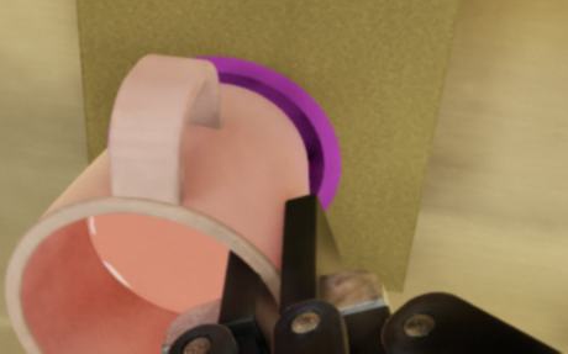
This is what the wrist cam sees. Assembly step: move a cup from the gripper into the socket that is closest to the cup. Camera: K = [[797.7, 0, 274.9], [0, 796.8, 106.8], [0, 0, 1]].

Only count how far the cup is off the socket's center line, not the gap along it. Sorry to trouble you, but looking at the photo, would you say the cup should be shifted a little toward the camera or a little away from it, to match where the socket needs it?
away
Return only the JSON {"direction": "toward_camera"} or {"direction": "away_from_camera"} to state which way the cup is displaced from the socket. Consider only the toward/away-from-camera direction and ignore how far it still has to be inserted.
{"direction": "toward_camera"}
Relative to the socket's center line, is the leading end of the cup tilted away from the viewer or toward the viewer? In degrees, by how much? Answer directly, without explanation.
Away, 2°
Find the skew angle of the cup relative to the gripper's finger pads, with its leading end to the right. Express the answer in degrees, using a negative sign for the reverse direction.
7
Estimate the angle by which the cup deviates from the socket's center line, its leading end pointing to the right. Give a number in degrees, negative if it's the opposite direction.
4
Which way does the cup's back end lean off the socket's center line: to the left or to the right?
Left
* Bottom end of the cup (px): (223, 156)
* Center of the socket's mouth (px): (222, 160)
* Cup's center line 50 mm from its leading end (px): (172, 275)
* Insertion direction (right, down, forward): [0.11, -0.52, 0.85]
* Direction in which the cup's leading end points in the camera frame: [0.17, -0.47, 0.86]
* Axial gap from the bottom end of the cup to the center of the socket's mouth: 5.6 mm
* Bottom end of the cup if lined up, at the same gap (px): (219, 172)
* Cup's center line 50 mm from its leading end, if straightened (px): (186, 284)
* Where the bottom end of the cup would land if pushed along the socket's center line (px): (227, 145)
